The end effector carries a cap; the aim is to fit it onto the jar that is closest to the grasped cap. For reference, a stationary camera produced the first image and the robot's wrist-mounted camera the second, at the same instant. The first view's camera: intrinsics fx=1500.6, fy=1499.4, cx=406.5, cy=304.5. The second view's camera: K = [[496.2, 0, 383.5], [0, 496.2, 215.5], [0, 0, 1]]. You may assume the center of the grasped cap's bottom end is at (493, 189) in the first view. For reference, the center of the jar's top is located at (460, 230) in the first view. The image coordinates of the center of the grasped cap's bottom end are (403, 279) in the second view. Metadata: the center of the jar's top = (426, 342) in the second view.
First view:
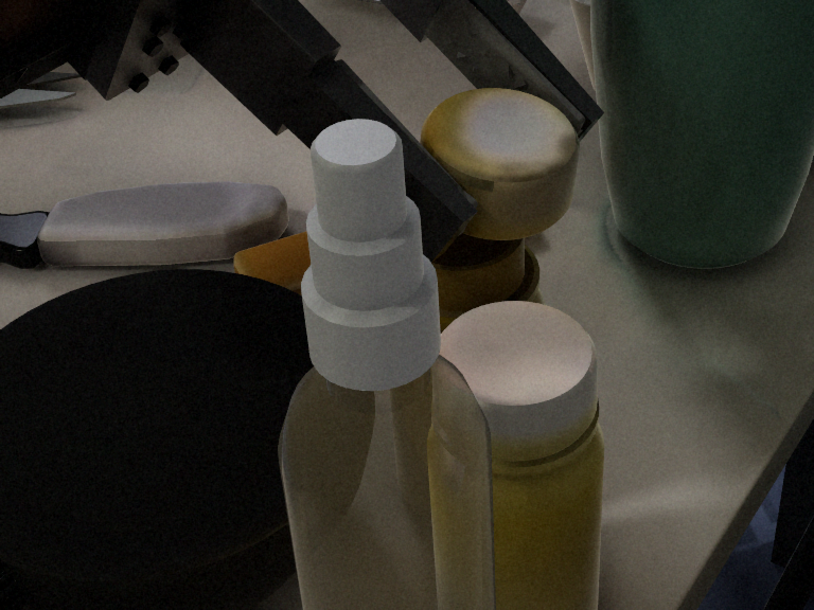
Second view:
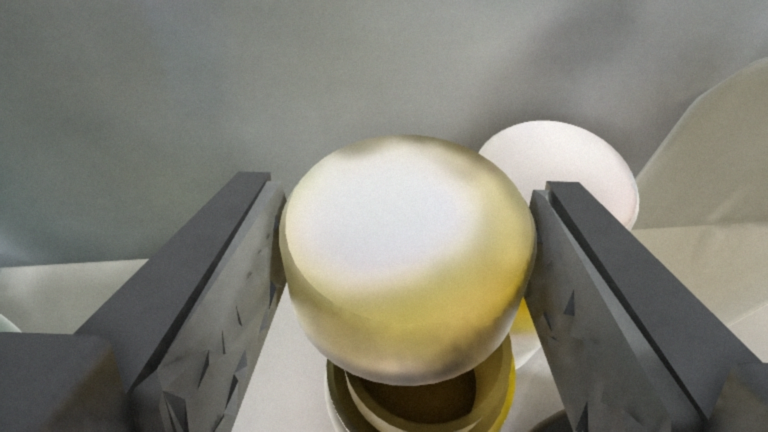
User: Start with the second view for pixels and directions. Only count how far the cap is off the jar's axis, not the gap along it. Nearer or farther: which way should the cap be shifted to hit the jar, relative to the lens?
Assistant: Nearer
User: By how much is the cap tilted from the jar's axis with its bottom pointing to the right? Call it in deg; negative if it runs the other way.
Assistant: 2.1
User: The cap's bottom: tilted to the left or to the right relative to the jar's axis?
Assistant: Right
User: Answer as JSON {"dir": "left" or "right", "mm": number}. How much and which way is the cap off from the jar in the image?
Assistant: {"dir": "left", "mm": 5.1}
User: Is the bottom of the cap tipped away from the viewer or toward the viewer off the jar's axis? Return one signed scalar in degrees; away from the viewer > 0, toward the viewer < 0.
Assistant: -8.0
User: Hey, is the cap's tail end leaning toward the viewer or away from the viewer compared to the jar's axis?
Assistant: Away
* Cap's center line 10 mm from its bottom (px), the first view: (498, 150)
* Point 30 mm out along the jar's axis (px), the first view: (455, 108)
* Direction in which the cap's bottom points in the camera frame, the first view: [-0.06, 0.70, 0.71]
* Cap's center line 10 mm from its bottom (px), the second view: (406, 236)
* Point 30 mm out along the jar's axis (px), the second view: (452, 252)
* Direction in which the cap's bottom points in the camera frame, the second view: [-0.01, 0.64, 0.76]
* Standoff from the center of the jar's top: 10.5 mm
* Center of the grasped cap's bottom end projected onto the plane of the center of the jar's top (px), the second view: (400, 307)
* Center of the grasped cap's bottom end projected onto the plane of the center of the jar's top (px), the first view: (494, 230)
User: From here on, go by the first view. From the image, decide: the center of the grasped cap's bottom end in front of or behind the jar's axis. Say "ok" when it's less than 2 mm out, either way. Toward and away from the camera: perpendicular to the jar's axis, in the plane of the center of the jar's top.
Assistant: ok
